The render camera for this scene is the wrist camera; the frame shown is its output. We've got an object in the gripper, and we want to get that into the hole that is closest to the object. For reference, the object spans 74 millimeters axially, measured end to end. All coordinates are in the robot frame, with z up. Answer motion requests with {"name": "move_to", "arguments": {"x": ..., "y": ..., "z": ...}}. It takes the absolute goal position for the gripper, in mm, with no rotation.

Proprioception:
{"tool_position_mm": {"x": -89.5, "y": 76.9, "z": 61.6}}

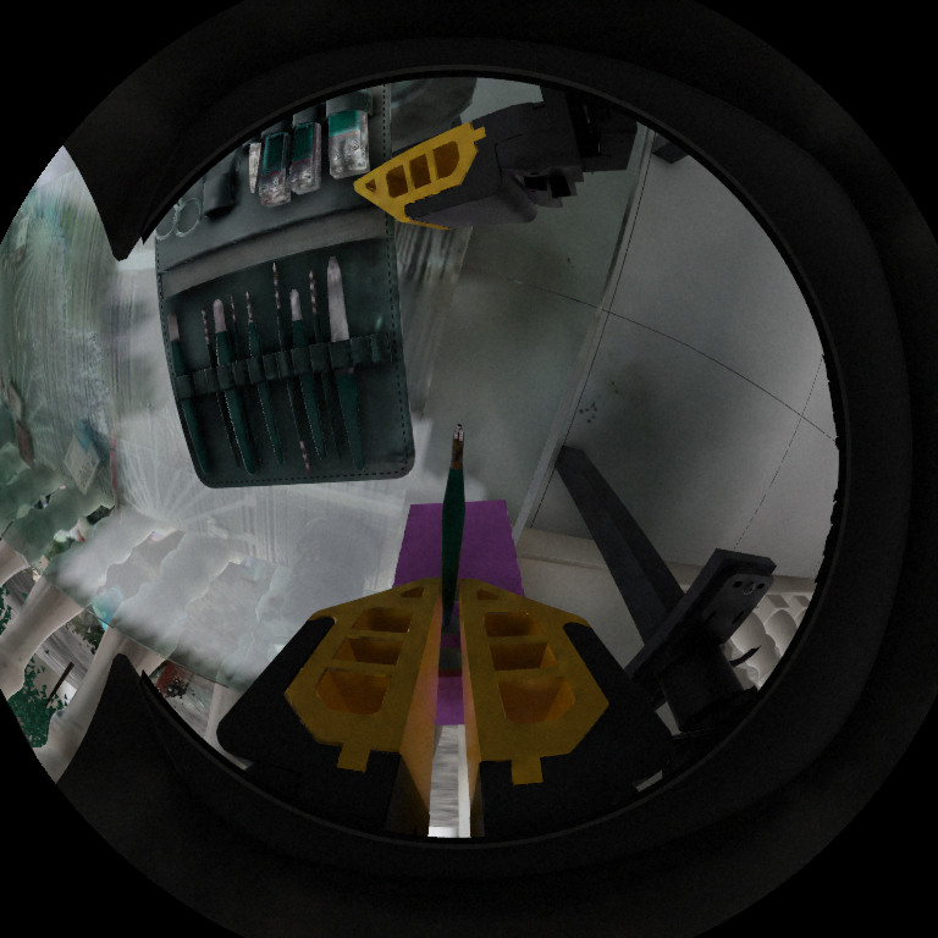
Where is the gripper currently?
{"x": -89.5, "y": 76.9, "z": 61.6}
